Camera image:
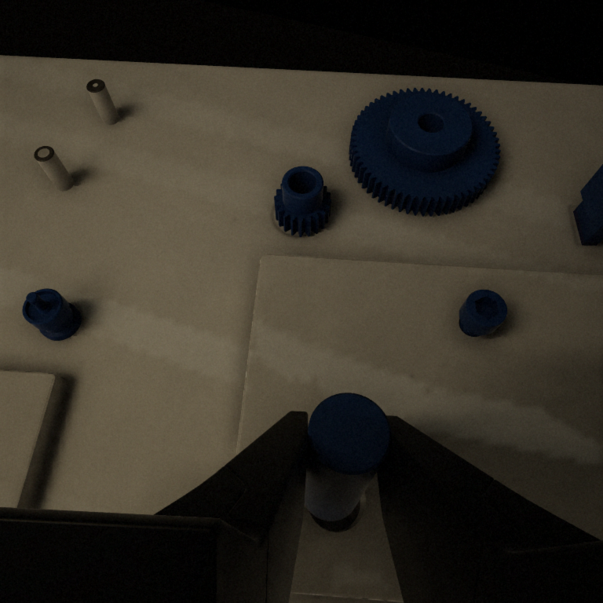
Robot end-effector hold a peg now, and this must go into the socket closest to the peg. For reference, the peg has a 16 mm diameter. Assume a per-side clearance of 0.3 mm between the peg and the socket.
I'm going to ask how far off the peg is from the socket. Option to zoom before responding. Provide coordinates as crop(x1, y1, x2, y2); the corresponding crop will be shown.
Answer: crop(250, 370, 400, 520)
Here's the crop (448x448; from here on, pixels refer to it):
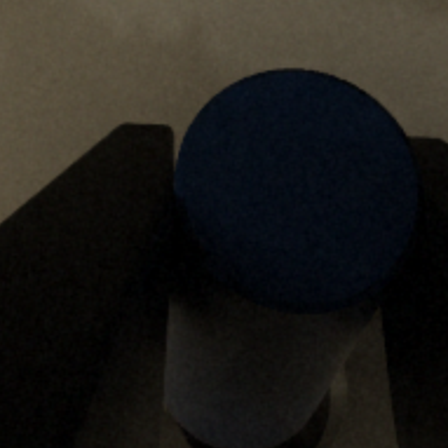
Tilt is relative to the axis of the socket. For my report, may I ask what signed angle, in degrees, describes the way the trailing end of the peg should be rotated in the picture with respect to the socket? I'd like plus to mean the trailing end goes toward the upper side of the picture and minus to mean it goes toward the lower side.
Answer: -9°
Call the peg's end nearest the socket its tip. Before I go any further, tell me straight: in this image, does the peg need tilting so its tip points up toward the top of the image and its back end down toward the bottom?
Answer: Yes
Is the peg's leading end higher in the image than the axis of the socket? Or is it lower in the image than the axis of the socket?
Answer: Higher
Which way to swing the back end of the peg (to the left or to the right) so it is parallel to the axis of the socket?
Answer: Left
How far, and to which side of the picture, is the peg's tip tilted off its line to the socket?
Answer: 2° to the left
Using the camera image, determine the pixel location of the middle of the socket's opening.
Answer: [259, 387]
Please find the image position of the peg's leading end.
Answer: [239, 359]
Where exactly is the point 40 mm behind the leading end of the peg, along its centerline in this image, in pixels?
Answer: [285, 226]
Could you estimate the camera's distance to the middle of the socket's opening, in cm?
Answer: 15.2 cm
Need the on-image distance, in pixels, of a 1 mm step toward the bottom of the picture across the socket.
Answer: 11.1
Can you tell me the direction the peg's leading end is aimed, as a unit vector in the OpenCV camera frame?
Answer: [-0.03, 0.55, 0.83]
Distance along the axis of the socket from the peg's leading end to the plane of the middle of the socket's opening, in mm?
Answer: Hard to tell when looking along the axis: about 3 to 19 mm. A side view would help.
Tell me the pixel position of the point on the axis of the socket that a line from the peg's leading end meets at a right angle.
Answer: [266, 382]
